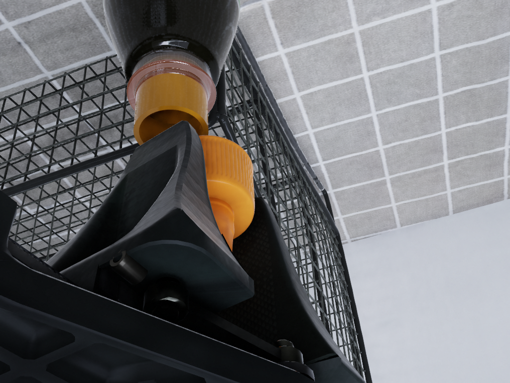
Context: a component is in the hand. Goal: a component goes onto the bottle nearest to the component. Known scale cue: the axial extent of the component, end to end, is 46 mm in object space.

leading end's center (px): x=205, y=172
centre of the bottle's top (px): x=171, y=132
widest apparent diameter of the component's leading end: 97 px
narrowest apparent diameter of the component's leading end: 73 px
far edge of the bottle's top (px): x=172, y=157
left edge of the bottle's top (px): x=133, y=132
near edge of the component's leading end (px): x=205, y=134
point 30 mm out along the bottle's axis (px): x=170, y=203
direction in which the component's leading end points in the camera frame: [-0.10, -0.68, 0.73]
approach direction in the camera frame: [-0.08, -0.79, 0.61]
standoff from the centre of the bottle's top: 14.5 mm
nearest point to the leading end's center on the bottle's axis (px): x=171, y=165
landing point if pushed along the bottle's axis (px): x=203, y=140
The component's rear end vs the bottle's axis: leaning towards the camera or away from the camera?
towards
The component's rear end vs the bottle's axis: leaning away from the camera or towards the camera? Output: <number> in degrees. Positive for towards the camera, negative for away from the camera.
+9
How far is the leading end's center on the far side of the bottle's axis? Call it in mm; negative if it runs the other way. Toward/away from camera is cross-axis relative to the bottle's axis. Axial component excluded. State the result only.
+3.9
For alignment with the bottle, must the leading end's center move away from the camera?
no
